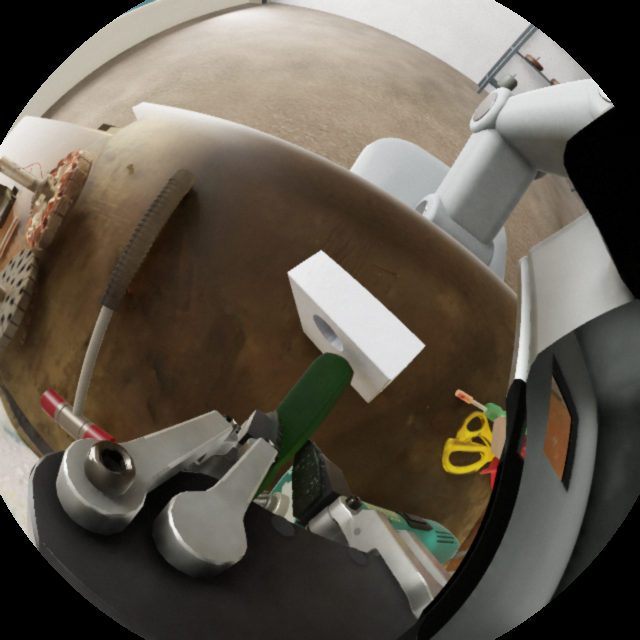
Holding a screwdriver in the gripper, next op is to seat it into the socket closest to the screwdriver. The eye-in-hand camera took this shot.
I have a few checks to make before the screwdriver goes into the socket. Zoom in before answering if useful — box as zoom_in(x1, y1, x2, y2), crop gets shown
zoom_in(280, 260, 450, 430)
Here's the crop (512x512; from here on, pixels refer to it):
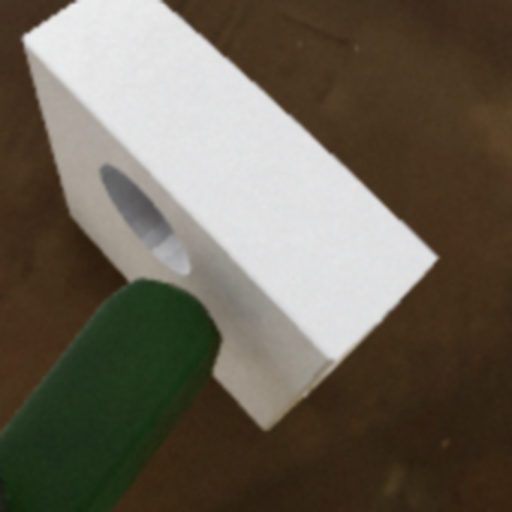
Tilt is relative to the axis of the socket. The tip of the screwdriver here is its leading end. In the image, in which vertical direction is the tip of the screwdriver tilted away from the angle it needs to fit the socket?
Up
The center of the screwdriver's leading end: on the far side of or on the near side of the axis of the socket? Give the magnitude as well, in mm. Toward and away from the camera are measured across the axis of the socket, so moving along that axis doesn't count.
Unclear from this view: probably between 12.0 mm to the near side and 1.0 mm to the near side. I'd look again from closer, or from another side.
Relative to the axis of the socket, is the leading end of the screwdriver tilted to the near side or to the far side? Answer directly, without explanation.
Far side
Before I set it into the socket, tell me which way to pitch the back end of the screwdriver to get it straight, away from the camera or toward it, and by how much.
Away from the camera by 11°
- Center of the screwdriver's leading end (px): (185, 304)
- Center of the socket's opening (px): (143, 220)
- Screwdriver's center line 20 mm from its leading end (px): (123, 383)
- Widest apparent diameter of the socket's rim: 140 px
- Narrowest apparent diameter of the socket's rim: 34 px
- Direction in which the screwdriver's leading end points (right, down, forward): [0.60, -0.67, 0.44]
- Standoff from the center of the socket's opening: 5.5 mm
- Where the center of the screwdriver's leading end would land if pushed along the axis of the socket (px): (206, 286)
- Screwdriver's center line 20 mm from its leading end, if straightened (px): (105, 369)
